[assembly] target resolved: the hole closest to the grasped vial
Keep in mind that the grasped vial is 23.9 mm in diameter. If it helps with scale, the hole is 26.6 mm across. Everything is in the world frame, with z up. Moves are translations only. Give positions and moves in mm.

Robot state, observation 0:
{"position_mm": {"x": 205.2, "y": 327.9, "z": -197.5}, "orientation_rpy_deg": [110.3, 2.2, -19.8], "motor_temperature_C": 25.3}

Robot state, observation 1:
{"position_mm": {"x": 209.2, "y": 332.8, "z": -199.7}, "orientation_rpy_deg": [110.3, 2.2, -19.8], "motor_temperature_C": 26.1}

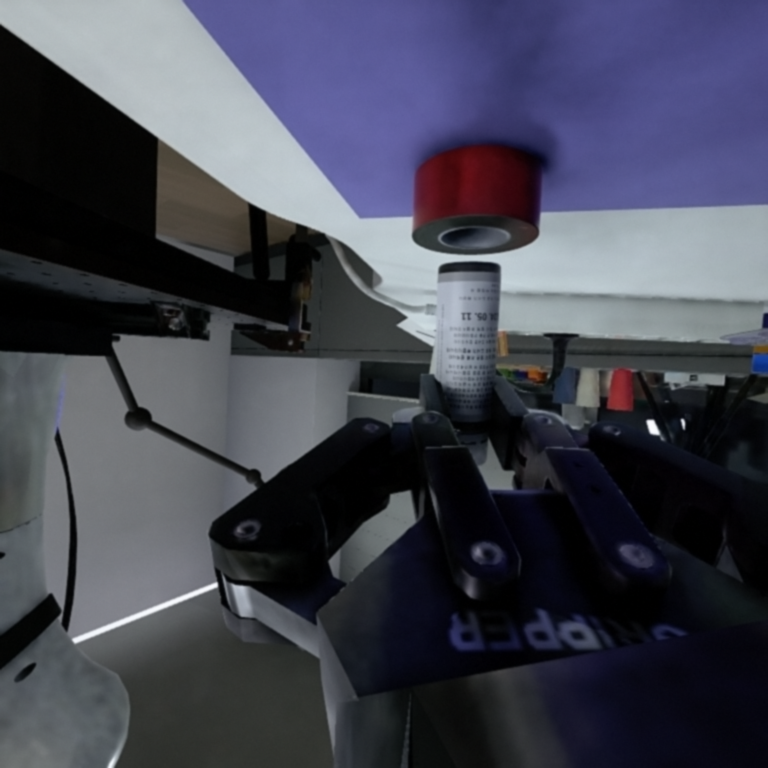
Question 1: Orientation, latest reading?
[110.3, 2.2, -19.8]

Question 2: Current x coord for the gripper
209.2

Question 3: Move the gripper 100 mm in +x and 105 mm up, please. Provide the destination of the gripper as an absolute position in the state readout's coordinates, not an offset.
{"x": 309.2, "y": 332.8, "z": -94.7}

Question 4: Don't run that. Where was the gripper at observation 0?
{"x": 205.2, "y": 327.9, "z": -197.5}
